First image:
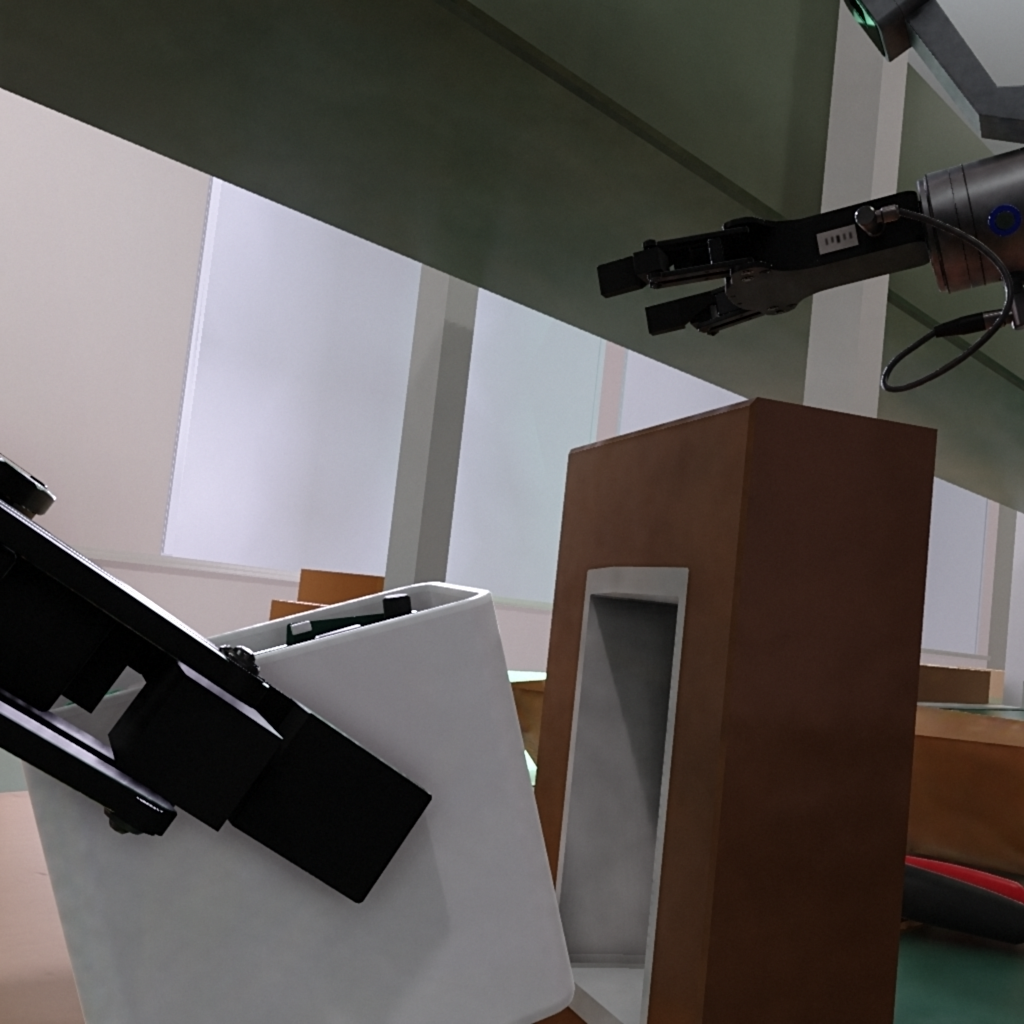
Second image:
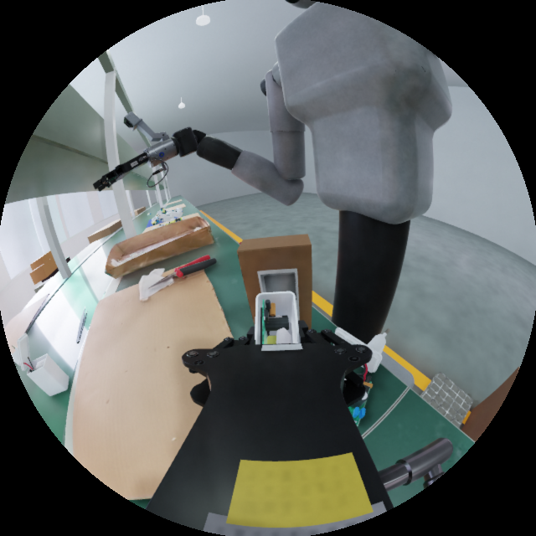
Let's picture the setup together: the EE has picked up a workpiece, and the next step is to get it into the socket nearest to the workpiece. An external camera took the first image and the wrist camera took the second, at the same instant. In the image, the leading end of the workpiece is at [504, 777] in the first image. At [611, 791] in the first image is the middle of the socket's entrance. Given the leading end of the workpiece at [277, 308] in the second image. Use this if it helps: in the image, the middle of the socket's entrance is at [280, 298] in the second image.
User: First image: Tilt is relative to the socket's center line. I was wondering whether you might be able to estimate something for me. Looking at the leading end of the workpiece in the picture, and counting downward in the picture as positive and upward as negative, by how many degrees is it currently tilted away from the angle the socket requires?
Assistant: -20°
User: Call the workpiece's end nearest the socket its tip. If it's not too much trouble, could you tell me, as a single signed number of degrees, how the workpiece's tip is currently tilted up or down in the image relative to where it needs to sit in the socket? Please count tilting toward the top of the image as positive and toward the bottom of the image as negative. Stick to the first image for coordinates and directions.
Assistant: +20°
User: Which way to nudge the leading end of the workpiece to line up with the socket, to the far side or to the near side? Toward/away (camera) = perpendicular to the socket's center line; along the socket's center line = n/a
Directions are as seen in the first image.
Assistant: near side
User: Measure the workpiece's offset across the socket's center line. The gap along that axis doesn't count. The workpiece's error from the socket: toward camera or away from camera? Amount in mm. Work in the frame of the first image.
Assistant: Away from camera, 2.5 mm.
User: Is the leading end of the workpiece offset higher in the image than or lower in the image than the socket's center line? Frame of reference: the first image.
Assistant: higher
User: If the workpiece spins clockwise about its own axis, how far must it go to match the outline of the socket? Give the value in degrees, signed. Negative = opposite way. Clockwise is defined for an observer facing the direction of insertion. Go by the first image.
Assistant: -3
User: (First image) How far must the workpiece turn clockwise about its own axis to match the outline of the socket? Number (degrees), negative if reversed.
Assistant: -3
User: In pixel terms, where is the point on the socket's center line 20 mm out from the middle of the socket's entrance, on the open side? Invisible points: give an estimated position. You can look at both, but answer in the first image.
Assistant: [477, 783]
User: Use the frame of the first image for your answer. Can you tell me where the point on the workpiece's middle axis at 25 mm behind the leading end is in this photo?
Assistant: [333, 833]
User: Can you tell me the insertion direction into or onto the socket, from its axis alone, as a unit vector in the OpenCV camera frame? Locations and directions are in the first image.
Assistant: [0.94, 0.13, 0.31]
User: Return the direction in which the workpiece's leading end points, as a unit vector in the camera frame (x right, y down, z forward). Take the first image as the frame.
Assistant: [0.91, -0.22, 0.36]
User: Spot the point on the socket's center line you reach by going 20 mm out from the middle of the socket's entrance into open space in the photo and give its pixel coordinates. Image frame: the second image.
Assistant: [279, 312]
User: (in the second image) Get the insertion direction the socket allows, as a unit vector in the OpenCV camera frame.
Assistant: [0.08, -0.49, 0.87]
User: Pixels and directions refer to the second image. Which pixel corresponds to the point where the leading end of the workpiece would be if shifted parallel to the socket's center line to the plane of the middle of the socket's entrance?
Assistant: [277, 298]
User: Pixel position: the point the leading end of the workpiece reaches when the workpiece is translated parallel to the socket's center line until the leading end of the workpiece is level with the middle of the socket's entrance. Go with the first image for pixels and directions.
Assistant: [605, 784]
